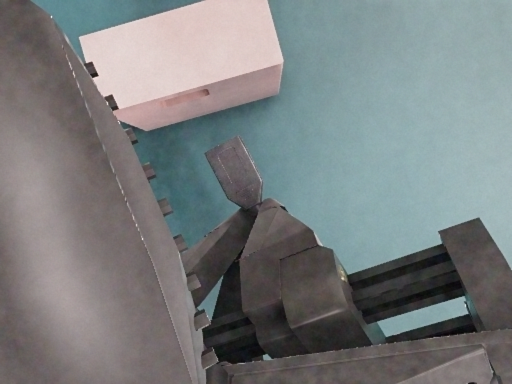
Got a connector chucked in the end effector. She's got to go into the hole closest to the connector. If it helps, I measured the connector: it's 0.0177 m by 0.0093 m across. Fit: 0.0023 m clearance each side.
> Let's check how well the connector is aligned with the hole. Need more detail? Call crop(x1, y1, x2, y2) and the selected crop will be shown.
crop(110, 20, 360, 270)
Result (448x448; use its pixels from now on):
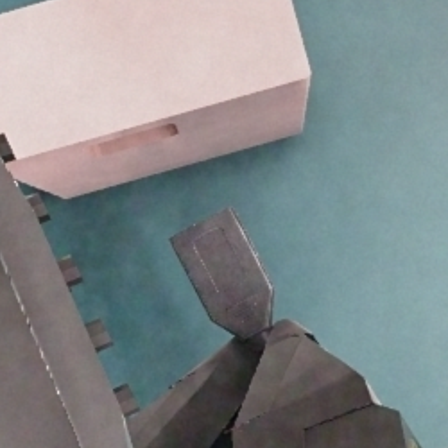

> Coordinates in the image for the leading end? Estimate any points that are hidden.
x=200, y=222

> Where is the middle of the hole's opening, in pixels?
x=132, y=140

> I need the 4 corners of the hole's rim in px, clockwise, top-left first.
x=80, y=148, x=173, y=122, x=181, y=133, x=95, y=158

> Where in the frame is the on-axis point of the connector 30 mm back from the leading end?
x=256, y=330

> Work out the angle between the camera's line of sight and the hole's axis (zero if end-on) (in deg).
77 deg

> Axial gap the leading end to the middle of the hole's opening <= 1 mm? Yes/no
No

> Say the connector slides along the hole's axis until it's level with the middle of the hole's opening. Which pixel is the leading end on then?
x=176, y=133

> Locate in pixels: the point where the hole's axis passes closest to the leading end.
x=157, y=231

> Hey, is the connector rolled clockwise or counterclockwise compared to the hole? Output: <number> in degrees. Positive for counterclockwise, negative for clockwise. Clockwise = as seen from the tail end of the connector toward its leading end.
-1

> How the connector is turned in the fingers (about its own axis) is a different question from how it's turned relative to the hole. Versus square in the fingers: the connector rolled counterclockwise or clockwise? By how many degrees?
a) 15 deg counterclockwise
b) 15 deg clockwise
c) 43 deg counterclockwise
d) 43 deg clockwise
b

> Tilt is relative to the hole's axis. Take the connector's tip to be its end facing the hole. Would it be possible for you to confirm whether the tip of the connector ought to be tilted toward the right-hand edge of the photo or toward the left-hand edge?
It ought to be tilted toward the right-hand edge.

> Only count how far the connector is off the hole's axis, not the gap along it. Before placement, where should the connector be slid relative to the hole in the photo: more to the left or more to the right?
It should be slid more to the left.

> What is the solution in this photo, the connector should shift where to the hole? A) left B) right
A
